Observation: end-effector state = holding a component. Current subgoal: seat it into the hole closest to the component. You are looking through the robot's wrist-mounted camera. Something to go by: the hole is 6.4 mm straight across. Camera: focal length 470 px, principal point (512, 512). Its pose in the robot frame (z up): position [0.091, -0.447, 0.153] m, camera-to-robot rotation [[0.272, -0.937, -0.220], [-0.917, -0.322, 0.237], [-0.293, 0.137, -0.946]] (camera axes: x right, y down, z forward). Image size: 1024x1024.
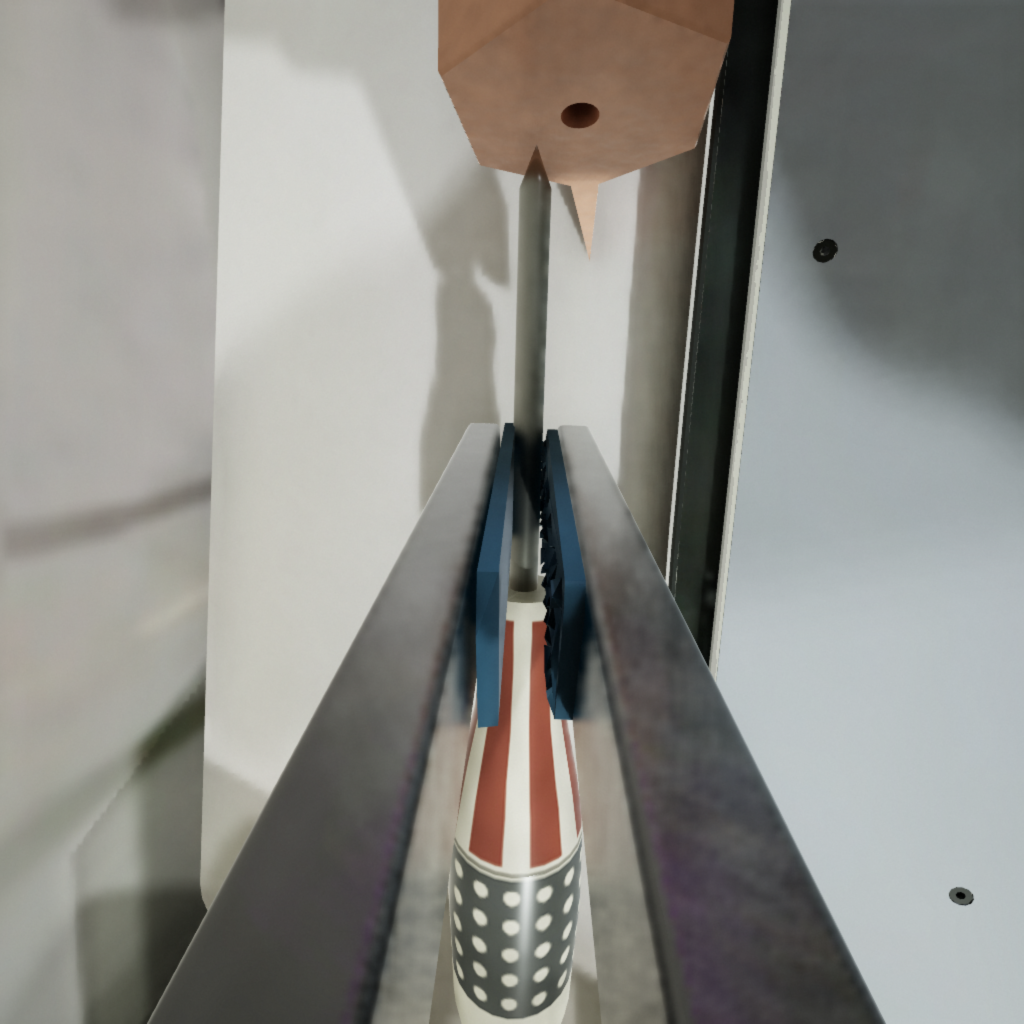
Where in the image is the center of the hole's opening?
(580, 116)
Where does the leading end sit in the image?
(536, 144)
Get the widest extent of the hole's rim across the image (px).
39
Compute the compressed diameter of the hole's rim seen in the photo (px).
25
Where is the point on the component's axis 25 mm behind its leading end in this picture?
(531, 300)
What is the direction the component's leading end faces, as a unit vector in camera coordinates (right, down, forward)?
[0.03, -0.98, -0.19]
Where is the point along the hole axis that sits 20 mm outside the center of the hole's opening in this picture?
(574, 244)
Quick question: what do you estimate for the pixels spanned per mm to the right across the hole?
6.0
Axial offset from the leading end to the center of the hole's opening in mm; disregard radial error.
4 mm
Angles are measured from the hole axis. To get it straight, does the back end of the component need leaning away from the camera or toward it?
Toward the camera
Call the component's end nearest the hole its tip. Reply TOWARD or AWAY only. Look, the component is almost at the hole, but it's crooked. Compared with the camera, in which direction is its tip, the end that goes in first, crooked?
TOWARD
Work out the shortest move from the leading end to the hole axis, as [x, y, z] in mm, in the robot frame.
[1.8, -6.6, -1.8]
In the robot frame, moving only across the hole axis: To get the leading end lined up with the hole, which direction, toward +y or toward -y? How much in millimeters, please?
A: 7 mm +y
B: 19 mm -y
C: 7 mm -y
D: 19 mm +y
C
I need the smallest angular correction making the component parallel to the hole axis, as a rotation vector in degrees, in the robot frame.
[0, 2, 1]
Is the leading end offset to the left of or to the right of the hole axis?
left
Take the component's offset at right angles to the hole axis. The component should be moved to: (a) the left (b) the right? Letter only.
b
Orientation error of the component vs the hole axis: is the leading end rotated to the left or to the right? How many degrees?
0°
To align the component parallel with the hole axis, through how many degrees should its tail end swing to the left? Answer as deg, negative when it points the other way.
0
